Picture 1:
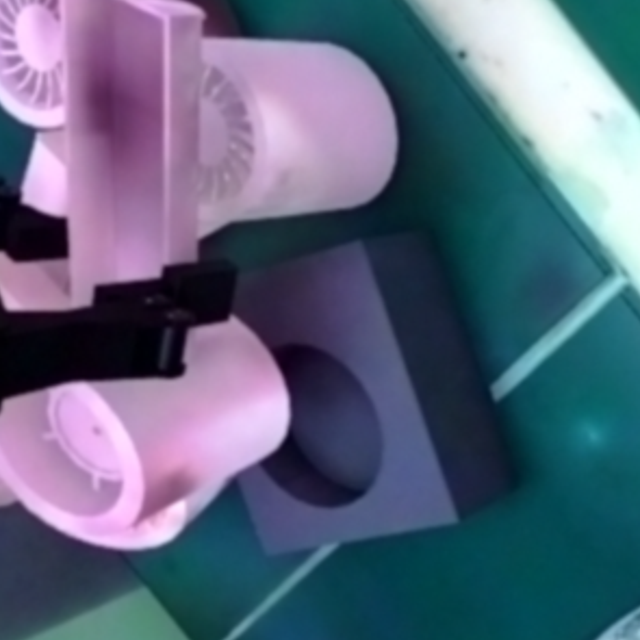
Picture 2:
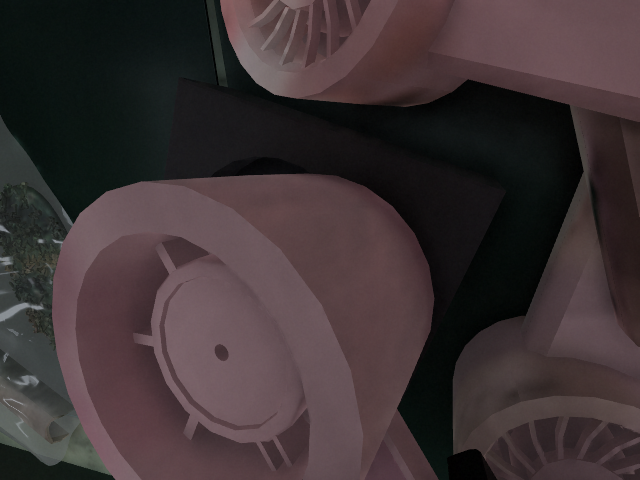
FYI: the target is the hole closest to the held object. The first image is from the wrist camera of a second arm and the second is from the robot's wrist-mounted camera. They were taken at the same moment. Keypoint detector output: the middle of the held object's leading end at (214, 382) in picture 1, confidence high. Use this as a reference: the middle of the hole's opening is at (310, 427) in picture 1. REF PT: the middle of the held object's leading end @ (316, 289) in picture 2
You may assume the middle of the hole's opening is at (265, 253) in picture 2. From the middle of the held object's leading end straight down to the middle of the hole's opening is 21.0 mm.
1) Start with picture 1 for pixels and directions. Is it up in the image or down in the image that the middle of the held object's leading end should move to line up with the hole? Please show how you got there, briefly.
Leading end at (214, 382), hole at (310, 427)
Gap along the axis ≈ 21.0 mm
Pushed straight in, it lands at (272, 366)
Its miss has a component of 70.2 px up in the image
Scale that way ≈ 2.76 px/mm
Offset = 70.2 / 2.76 = 25.4 mm
Final answer: down

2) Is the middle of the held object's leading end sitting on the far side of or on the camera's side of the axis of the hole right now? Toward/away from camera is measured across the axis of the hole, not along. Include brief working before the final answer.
Picture 1: leading end at (214, 382), hole at (310, 427)
Picture 2: leading end at (316, 289), hole at (265, 253)
Let g be the gap along the axis, d the offset away from picture 1's camera, and s the offset downward in picture 1
s ≈ -25.5 mm
In picture 1 it looks 19.5 mm out along the axis: 0.79 g + 0.61 d + 0.02 s = 19.5
In picture 2 it looks -6.4 mm out along the axis: 0.54 g - 0.62 d + 0.56 s = -6.4
Solving: g = 21.0 mm, d = 5.6 mm
Final answer: far side

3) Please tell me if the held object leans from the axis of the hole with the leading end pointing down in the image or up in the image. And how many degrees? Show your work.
Leading end at (214, 382)
30 mm back along its center line: (121, 420)
If it were straight, that would be at (116, 409)
The difference has a component of 12.2 px down in the image
At about 3.25 px/mm, that's 12.2 / 3.25 = 3.8 mm
Its back end leans asin(3.8 / 30) = 7° that way, so its leading end points up in the image
Final answer: up, 7 deg
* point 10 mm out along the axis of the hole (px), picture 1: (285, 436)
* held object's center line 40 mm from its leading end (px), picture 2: (209, 360)
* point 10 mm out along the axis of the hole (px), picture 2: (250, 262)
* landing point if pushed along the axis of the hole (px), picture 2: (340, 264)
